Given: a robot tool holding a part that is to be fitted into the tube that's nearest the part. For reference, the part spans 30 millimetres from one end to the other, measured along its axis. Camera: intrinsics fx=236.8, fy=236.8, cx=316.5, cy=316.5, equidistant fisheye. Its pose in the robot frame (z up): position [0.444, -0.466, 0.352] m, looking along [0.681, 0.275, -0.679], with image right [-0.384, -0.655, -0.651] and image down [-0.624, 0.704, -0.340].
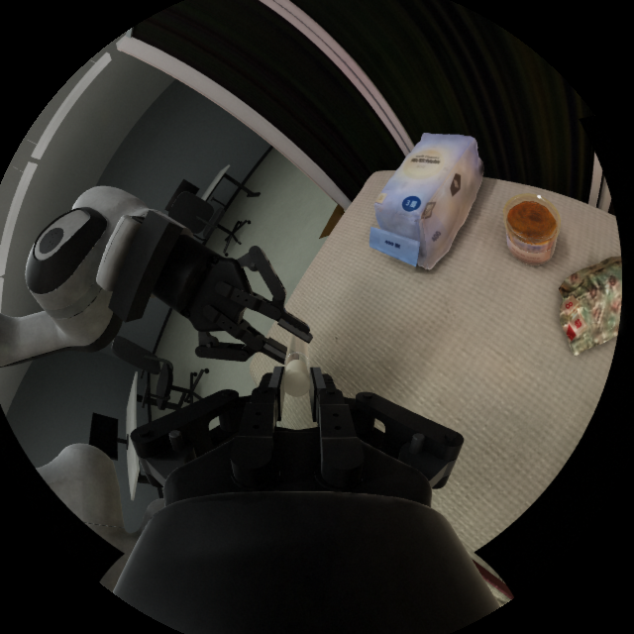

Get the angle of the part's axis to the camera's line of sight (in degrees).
21
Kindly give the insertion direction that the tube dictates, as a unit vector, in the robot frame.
[0.79, 0.21, -0.58]
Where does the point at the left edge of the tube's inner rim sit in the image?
(286, 363)
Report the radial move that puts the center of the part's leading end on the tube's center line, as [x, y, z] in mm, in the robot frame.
[1.0, -1.6, 0.7]
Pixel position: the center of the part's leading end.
(296, 368)
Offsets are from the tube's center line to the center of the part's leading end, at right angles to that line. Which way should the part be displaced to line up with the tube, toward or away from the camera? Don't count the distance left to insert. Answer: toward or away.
toward
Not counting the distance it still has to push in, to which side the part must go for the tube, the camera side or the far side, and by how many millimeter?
To the camera side, 2 mm.
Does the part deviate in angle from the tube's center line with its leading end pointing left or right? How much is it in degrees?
1° left
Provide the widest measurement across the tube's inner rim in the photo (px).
22
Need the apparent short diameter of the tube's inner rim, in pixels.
20
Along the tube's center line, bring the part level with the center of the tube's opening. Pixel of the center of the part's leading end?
(296, 366)
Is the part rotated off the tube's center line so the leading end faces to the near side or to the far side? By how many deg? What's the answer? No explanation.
0°
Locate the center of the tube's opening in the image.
(297, 363)
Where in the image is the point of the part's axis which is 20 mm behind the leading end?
(296, 379)
